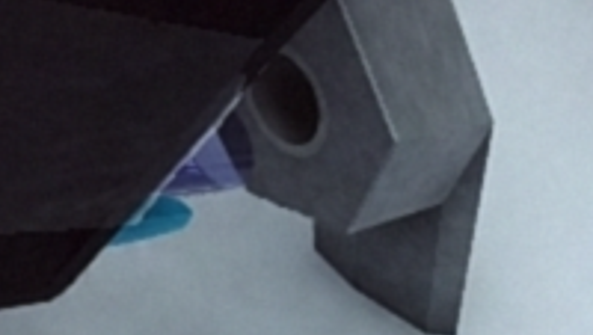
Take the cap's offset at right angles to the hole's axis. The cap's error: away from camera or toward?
Toward the camera.
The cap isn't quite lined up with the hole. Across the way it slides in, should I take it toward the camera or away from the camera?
away
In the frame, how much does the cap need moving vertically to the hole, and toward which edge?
4 mm, toward the top edge
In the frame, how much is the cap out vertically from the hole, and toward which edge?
4 mm, toward the bottom edge
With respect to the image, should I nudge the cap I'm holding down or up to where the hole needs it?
up
